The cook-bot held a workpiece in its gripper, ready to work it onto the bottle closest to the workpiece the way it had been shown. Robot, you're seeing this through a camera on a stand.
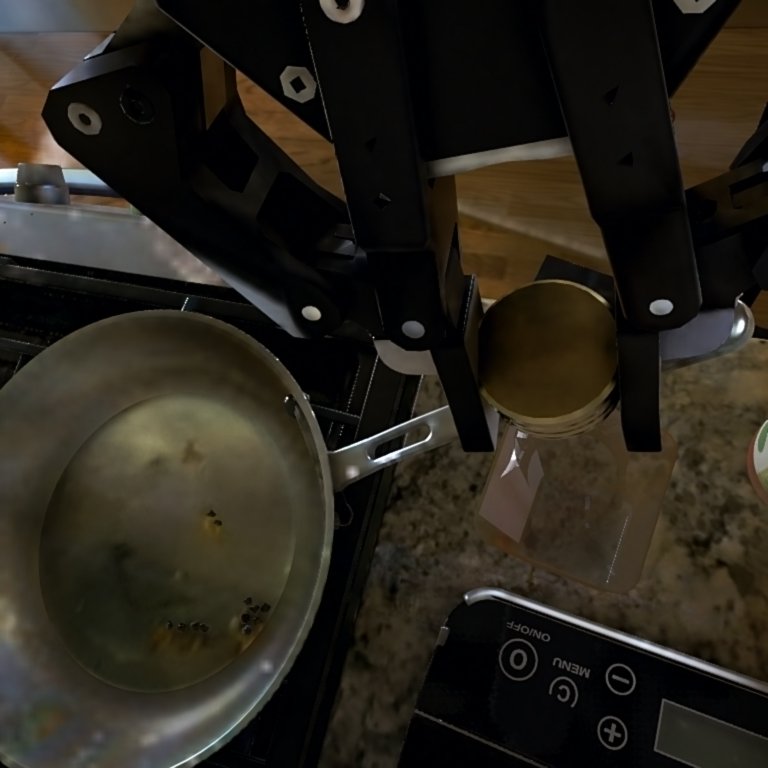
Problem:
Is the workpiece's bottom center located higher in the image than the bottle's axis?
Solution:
Yes

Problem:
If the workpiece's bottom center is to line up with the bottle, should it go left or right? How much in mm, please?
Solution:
2 mm right

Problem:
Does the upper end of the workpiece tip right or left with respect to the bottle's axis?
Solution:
Left

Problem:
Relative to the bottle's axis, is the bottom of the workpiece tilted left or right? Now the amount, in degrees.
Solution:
5° right
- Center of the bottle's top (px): (571, 443)
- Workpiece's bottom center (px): (553, 372)
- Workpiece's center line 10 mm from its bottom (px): (548, 358)
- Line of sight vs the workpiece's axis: 18°
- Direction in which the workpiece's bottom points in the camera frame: [0.35, 0.27, 0.90]

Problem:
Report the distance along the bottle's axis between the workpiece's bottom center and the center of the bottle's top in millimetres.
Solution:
Can't tell exactly when looking along the axis: probably 0 to 6 mm. A side view would settle it.
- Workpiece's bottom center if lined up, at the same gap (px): (570, 441)
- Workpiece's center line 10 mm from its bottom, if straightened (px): (552, 357)
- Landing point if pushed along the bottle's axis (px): (553, 375)
